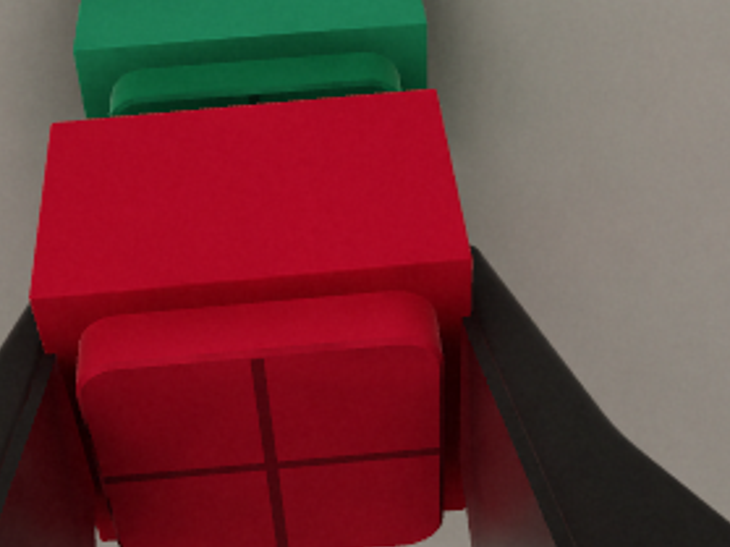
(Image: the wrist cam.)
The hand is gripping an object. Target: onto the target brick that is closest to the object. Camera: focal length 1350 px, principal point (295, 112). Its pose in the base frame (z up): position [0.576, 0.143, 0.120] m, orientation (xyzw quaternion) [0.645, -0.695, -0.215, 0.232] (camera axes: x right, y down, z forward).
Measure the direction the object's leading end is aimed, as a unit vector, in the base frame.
[0.06, 0.01, -1.00]
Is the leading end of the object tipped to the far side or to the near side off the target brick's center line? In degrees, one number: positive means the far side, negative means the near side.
-4
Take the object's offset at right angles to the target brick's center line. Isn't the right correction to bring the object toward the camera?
No
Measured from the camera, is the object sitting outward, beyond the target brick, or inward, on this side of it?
Inward
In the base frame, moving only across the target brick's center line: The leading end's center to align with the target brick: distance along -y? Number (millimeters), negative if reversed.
0.5
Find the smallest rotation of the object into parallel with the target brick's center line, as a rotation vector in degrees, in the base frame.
[0, 4, 0]
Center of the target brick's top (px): (265, 206)
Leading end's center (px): (259, 239)
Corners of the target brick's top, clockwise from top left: (101, 101), (406, 78), (409, 298), (140, 318)
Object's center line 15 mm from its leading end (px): (266, 372)
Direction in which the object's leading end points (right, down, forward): [-0.06, -0.65, 0.76]
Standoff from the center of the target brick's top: 5.6 mm
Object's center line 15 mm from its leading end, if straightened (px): (264, 364)
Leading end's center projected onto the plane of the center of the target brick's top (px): (258, 198)
